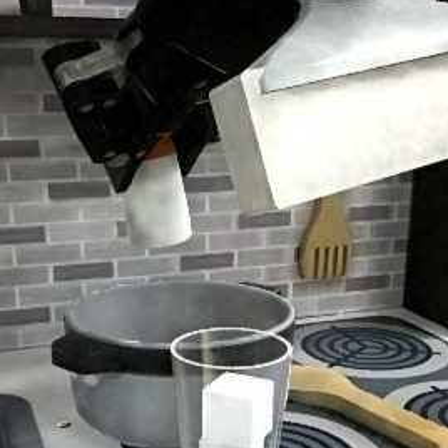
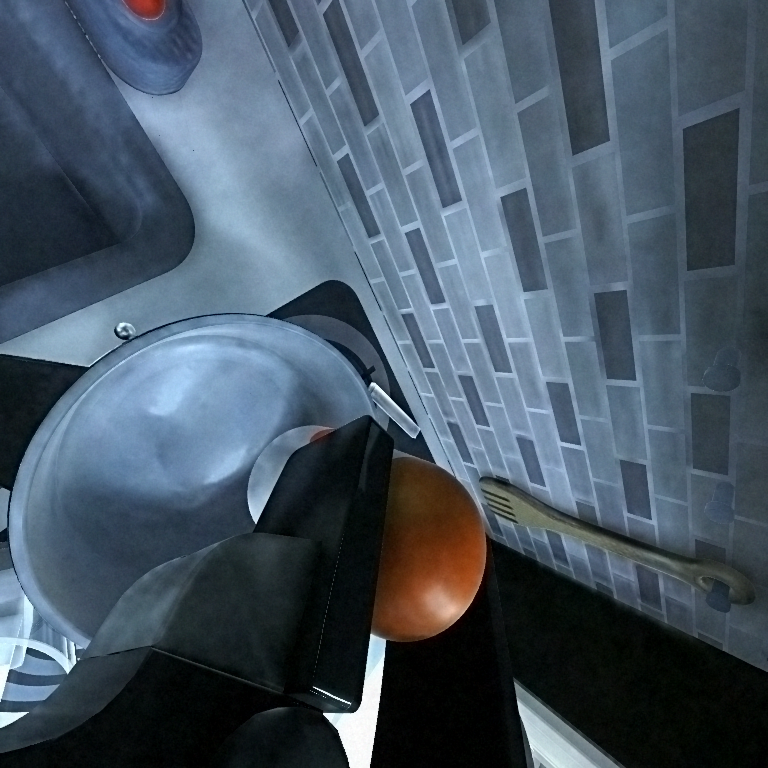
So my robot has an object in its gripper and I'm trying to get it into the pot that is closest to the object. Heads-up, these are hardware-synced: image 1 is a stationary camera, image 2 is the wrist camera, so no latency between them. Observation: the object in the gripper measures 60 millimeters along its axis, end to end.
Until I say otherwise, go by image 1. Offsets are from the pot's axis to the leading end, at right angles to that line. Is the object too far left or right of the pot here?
left
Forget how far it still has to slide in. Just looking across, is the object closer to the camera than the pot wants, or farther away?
farther away
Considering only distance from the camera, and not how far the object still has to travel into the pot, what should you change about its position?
Move it closer to the camera
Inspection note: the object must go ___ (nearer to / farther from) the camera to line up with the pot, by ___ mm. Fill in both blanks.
Nearer to, 6 mm
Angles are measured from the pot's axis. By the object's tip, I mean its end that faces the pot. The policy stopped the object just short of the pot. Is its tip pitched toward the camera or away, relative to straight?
Its tip is pitched away from the camera.
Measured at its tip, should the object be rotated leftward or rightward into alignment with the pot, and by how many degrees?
Leftward, 7°
